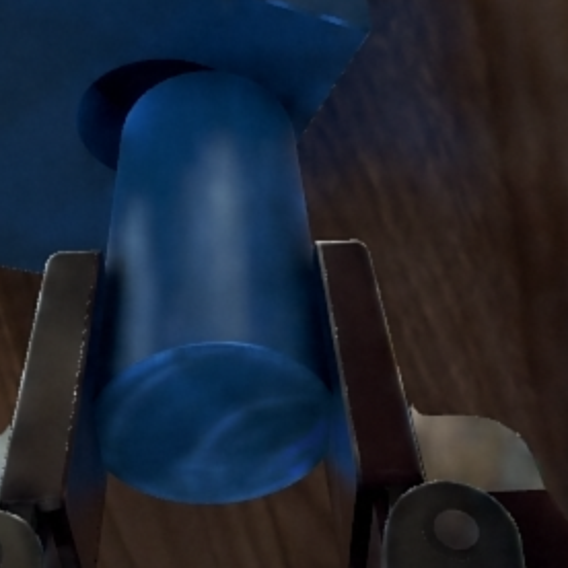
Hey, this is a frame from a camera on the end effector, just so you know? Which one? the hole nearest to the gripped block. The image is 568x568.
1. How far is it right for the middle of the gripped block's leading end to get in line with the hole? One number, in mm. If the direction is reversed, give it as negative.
-7.0
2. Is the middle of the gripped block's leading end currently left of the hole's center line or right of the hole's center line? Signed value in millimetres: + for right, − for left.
7.0
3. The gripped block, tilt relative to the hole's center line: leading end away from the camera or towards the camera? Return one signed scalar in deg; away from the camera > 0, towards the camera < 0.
14.1
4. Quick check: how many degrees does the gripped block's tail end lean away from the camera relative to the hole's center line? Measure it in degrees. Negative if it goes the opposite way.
-14.1
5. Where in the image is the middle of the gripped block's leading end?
(208,145)
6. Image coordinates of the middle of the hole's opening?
(167,126)
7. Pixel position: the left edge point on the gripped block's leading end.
(120,144)
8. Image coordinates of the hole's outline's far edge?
(168,183)
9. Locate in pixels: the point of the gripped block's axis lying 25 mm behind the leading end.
(210,240)
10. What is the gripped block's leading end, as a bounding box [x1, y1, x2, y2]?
[121, 69, 294, 213]
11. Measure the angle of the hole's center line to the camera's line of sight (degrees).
46.7
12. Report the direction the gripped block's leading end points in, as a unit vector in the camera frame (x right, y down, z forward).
[-0.06, -0.61, 0.79]
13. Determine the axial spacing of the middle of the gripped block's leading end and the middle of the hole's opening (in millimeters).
4.1
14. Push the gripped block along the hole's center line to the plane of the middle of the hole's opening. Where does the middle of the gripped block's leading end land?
(208,127)
